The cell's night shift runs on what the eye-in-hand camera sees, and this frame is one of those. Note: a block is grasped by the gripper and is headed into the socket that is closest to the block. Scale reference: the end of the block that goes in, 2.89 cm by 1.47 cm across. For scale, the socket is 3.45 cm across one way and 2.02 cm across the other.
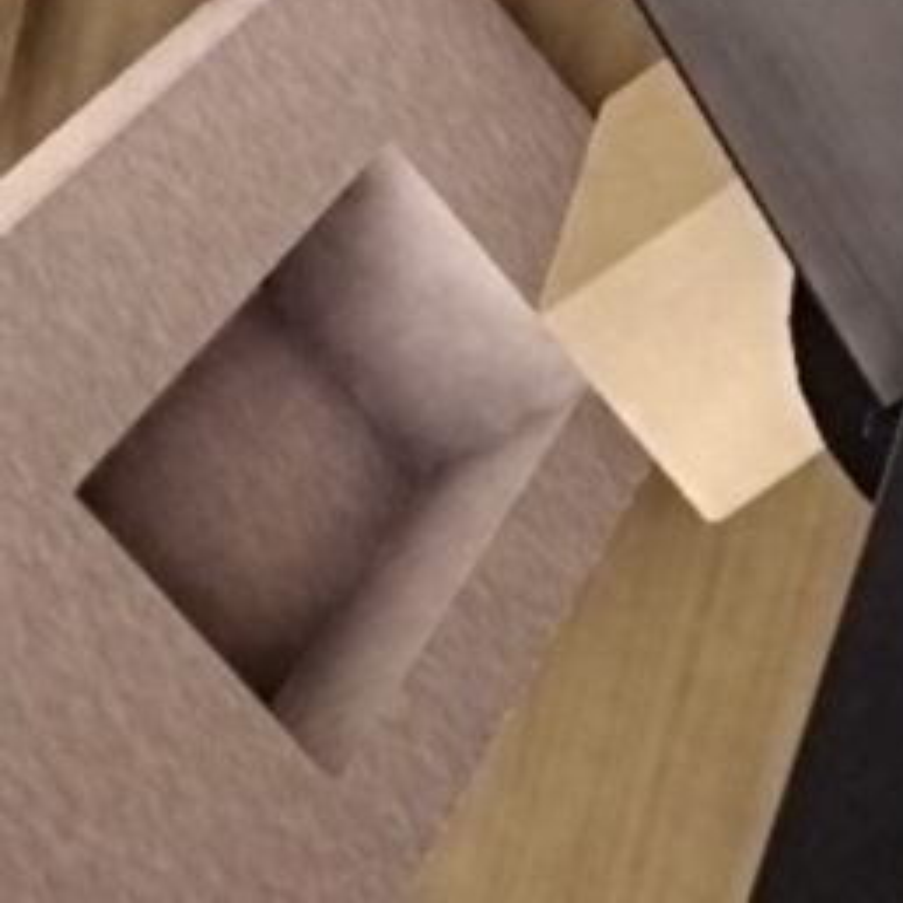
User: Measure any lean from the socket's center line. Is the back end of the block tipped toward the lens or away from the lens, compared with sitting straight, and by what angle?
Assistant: Away from the lens, 16°

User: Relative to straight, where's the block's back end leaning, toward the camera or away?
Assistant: It's leaning away from the camera.

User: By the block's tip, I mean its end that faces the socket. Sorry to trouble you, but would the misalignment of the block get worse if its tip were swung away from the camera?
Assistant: No

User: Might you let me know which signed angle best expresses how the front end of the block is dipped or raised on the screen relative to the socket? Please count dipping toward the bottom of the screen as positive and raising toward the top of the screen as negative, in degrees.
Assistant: +4°

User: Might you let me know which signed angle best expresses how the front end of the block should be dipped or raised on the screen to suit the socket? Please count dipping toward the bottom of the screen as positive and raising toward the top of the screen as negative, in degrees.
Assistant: -4°

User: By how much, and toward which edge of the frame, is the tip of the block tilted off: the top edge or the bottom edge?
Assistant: 4° toward the bottom edge

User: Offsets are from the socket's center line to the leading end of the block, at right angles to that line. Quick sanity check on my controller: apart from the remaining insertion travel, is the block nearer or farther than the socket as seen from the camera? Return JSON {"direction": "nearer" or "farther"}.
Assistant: {"direction": "farther"}

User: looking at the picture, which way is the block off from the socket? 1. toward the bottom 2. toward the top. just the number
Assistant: 1

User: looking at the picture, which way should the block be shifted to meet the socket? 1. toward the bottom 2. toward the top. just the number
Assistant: 2

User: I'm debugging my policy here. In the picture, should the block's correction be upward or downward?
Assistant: Upward

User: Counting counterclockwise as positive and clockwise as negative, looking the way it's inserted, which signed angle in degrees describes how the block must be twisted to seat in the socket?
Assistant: -3°

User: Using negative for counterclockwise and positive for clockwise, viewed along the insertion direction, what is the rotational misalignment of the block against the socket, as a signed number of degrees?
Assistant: -3°
